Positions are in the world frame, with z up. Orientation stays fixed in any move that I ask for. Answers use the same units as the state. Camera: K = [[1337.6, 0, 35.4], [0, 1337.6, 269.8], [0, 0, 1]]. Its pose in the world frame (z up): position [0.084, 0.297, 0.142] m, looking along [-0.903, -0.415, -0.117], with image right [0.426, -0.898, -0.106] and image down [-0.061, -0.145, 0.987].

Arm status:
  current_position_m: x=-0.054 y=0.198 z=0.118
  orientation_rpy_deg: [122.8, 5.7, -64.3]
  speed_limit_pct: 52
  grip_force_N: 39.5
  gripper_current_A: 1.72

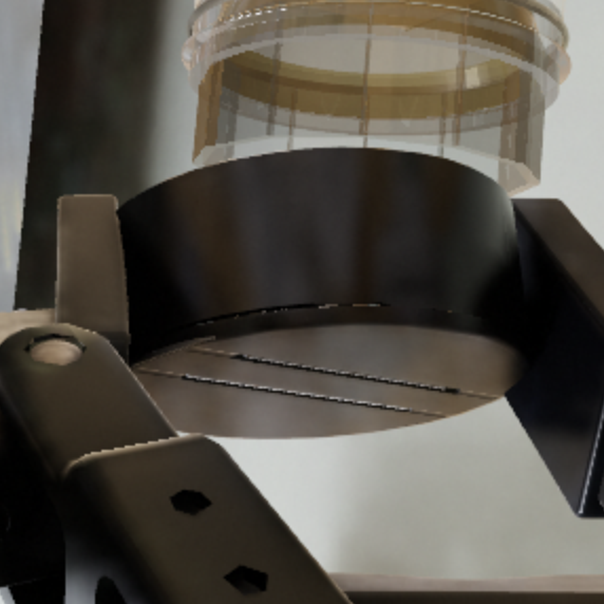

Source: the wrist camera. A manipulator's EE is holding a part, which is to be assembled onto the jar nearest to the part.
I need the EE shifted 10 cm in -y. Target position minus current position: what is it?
x=0.000 y=-0.100 z=0.000
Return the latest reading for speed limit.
52%
